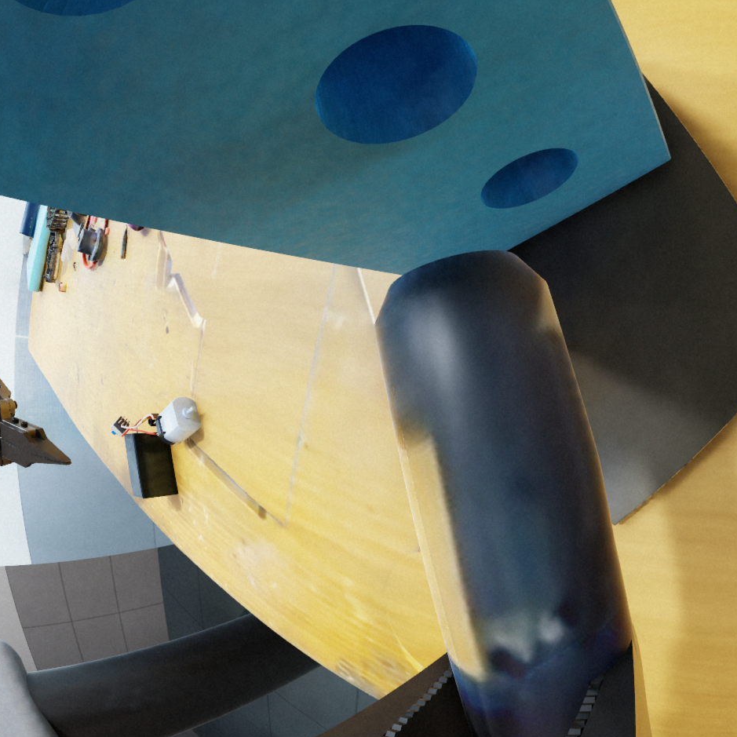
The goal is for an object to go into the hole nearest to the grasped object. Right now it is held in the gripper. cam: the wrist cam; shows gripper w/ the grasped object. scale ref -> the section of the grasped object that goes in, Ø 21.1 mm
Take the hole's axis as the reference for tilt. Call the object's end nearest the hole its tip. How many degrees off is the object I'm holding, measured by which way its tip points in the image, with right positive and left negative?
5°

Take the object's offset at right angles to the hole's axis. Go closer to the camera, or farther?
Closer.

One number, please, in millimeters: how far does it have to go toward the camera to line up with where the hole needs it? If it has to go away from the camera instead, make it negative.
+5.6 mm

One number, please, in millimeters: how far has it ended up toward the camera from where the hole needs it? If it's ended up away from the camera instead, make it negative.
-5.6 mm
